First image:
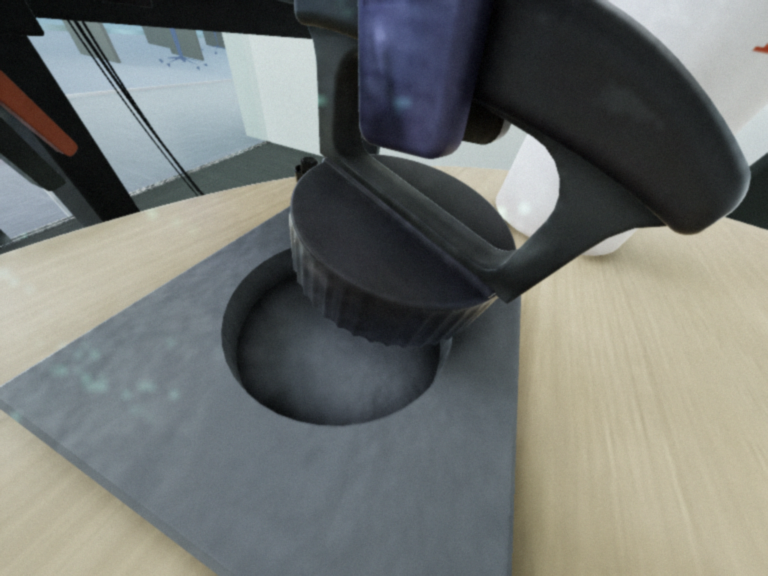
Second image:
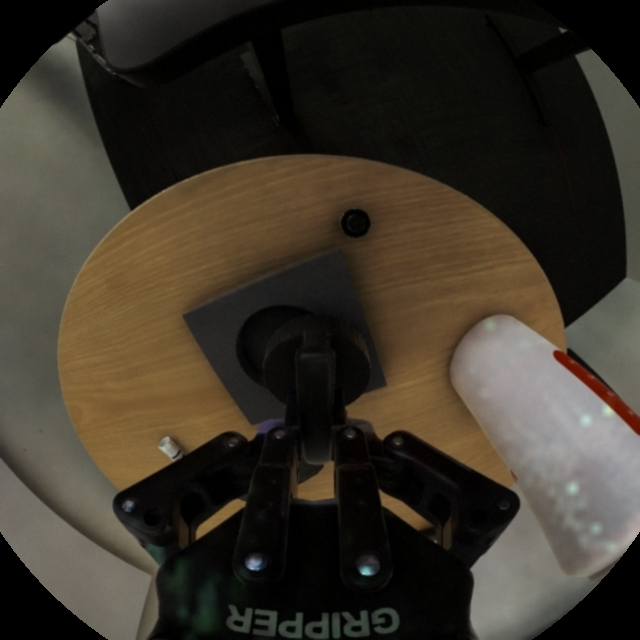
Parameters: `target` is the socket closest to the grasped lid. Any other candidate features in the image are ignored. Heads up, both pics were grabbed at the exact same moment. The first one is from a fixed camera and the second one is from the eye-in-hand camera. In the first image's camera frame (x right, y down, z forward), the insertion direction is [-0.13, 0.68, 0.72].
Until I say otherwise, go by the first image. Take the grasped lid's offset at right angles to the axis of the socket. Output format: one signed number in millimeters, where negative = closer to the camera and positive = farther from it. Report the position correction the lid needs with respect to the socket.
-17.5

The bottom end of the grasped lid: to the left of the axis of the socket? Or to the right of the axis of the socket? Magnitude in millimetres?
14.3 mm right

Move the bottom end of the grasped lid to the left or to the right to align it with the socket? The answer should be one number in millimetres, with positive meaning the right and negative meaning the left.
-14.3

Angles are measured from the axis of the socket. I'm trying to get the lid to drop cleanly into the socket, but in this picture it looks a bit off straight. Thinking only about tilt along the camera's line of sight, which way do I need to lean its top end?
Away from the camera

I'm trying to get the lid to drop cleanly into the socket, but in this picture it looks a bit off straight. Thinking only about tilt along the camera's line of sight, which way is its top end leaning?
Toward the camera

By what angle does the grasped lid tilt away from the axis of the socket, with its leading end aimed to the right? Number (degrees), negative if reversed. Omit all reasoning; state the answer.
-5
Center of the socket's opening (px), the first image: [345, 304]
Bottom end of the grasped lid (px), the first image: [393, 259]
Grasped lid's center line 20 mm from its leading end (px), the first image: [409, 213]
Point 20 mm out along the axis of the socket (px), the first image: [347, 259]
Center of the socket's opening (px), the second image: [284, 353]
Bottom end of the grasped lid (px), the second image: [316, 357]
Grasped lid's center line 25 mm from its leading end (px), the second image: [316, 382]
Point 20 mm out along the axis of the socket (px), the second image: [281, 368]
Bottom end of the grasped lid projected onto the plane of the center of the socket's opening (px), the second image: [316, 351]
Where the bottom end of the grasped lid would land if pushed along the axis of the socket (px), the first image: [389, 274]
